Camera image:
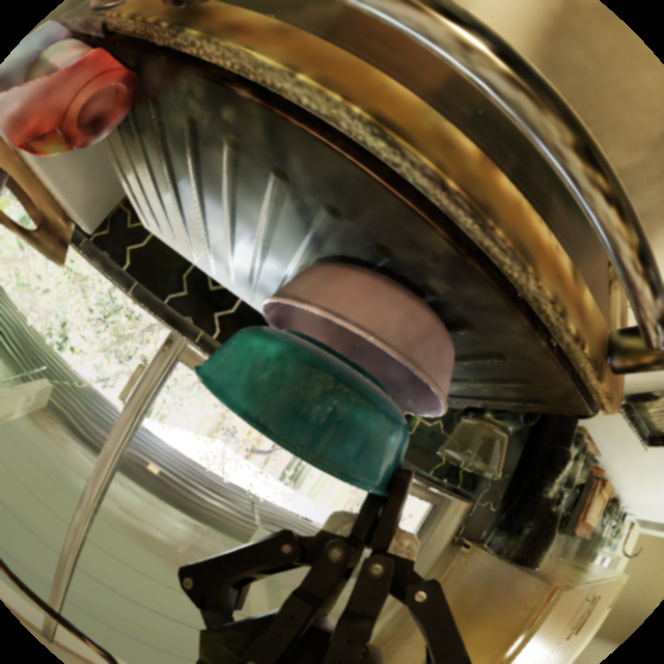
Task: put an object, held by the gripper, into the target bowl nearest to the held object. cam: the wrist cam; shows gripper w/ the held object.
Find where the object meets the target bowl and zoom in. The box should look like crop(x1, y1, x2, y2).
crop(190, 130, 520, 460)
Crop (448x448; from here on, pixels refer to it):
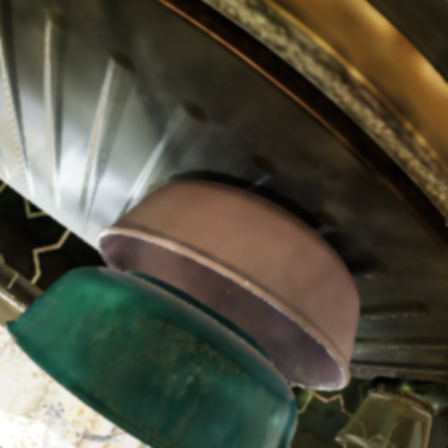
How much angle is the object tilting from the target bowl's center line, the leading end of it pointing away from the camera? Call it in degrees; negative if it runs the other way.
-1
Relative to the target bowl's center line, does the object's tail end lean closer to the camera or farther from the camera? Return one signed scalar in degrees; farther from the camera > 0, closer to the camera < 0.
1
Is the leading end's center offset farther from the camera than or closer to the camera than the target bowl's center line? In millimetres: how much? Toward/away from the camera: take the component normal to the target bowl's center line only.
Can't tell exactly from this view: probably between 15.0 mm closer and 3.0 mm closer. A closer look or another angle would help.
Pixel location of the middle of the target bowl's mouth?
[214, 320]
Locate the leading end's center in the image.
[197, 321]
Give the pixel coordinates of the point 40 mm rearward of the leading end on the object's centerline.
[141, 409]
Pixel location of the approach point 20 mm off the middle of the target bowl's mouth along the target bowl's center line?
[189, 362]
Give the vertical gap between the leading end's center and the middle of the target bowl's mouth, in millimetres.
5.6 mm
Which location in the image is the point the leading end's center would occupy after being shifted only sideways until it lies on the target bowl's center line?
[207, 331]
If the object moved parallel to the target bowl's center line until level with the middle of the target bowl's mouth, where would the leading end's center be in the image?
[204, 309]
